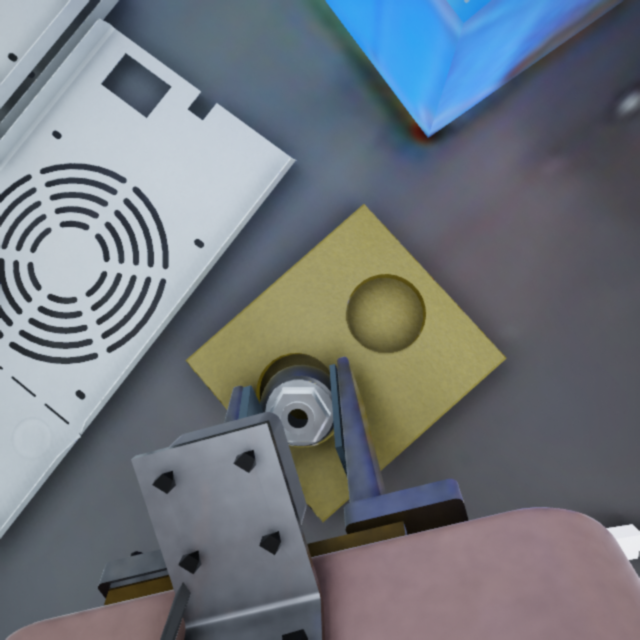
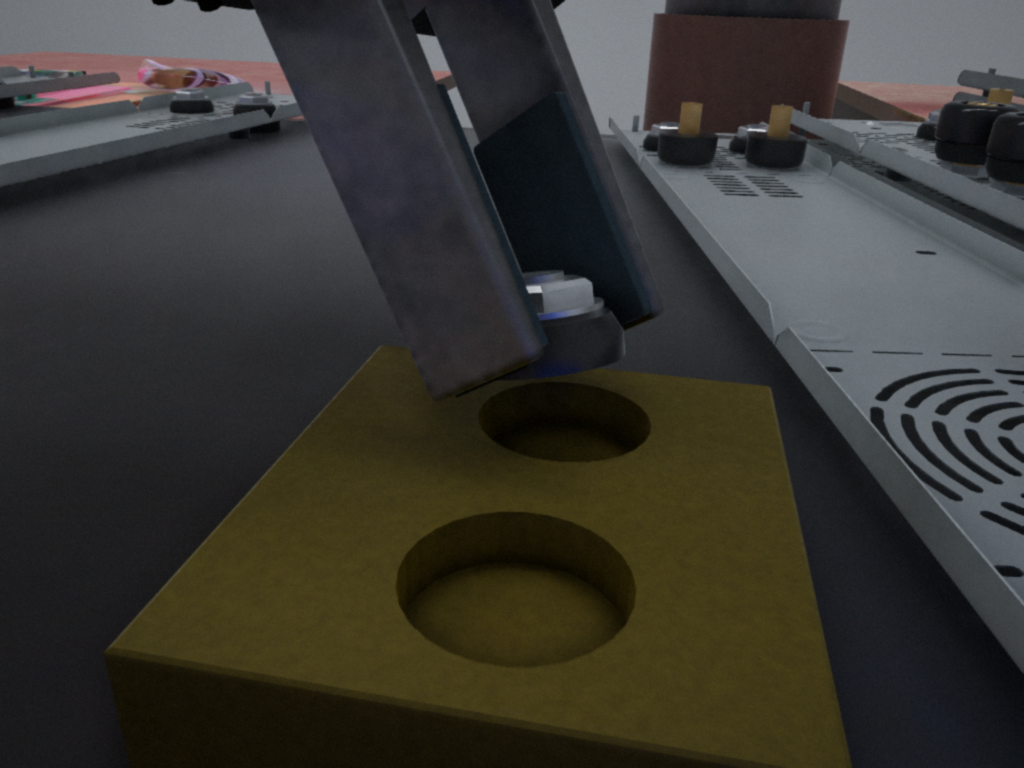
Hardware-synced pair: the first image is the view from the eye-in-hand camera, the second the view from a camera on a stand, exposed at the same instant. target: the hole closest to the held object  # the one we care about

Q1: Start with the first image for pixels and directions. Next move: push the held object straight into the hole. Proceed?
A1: Not yet. Tilt the held object's tail end 16 degrees up in the image, pivoting on its leading end. Shift the held object 3.4 mm left and 3.7 mm up in the image. Then push it straight in.
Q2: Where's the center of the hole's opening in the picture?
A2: (295, 393)
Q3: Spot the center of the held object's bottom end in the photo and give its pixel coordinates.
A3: (302, 404)
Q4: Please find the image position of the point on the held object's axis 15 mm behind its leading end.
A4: (297, 418)
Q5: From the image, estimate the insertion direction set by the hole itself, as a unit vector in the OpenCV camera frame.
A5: [0.05, 0.09, 0.99]
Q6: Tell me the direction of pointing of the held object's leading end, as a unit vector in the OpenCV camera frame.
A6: [0.08, -0.18, 0.98]
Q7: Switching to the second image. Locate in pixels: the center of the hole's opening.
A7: (564, 418)
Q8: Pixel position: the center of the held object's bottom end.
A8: (539, 361)
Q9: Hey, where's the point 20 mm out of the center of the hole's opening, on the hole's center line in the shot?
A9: (571, 312)
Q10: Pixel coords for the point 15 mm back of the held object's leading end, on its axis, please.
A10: (530, 274)
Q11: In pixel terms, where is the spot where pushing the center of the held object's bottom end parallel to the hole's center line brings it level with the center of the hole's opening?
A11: (536, 415)
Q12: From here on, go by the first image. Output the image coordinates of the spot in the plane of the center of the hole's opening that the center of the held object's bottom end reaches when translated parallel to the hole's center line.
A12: (304, 402)
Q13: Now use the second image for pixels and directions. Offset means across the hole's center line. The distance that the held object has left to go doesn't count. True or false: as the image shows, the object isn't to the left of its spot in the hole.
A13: False
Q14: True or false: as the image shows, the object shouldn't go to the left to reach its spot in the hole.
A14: True
